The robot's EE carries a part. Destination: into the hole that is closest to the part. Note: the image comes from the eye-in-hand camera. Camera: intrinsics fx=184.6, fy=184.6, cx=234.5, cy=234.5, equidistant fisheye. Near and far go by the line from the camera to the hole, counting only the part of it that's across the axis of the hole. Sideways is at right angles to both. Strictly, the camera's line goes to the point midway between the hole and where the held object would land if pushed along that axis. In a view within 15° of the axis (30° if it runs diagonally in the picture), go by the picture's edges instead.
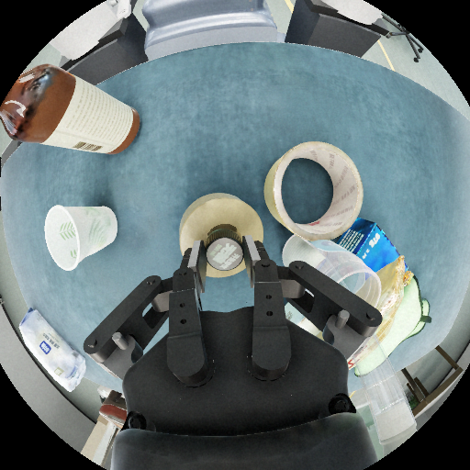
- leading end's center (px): (223, 245)
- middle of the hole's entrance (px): (223, 241)
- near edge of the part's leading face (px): (215, 230)
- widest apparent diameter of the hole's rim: 37 px
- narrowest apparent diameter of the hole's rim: 33 px
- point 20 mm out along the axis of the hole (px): (229, 251)
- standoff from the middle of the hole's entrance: 9 mm
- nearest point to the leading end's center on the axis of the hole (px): (226, 245)
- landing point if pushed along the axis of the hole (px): (221, 241)
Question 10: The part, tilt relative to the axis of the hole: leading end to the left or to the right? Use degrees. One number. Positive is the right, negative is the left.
11.9
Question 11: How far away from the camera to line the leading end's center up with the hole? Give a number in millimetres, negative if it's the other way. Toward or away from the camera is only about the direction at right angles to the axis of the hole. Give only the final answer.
1
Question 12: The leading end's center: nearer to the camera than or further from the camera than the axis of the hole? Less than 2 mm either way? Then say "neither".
neither
